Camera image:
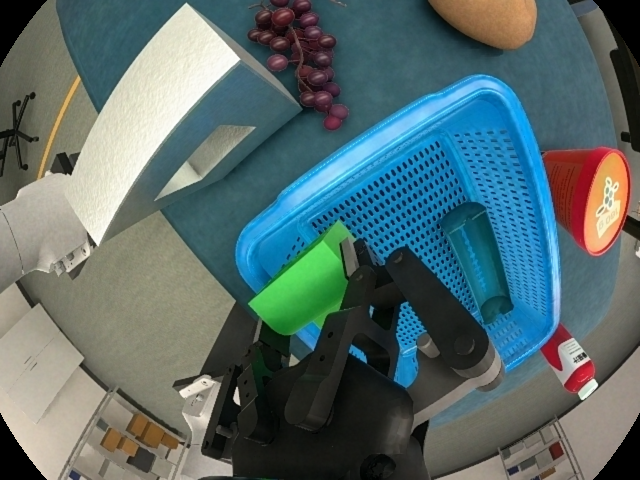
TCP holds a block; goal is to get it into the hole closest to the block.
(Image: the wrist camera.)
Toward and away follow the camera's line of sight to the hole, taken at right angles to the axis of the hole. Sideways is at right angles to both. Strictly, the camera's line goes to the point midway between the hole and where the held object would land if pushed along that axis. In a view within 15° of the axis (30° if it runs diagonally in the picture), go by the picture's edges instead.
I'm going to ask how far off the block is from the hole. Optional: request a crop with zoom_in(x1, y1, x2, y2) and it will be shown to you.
zoom_in(50, 0, 440, 390)
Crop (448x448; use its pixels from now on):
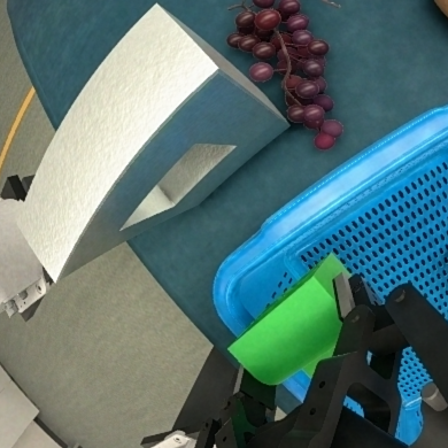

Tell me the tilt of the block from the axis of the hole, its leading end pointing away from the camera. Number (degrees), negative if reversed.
14

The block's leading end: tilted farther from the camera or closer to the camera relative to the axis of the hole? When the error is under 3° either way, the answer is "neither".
Farther

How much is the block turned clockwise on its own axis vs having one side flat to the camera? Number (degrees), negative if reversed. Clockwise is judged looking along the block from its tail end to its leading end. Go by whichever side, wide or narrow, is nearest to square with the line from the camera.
-24

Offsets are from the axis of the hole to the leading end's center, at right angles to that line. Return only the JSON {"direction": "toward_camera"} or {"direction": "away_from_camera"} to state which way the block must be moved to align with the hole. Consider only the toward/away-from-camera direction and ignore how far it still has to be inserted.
{"direction": "away_from_camera"}

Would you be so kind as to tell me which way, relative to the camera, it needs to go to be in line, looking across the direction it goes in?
Away from the camera
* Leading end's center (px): [284, 295]
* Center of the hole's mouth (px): [181, 182]
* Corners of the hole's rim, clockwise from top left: [195, 143], [237, 145], [174, 206], [119, 231]
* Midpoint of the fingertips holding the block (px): [302, 325]
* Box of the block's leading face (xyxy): [226, 251, 331, 349]
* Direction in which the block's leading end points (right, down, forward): [-0.66, -0.75, -0.06]
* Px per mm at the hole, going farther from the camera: 0.4
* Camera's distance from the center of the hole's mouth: 17.5 cm
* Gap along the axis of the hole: 88.7 mm
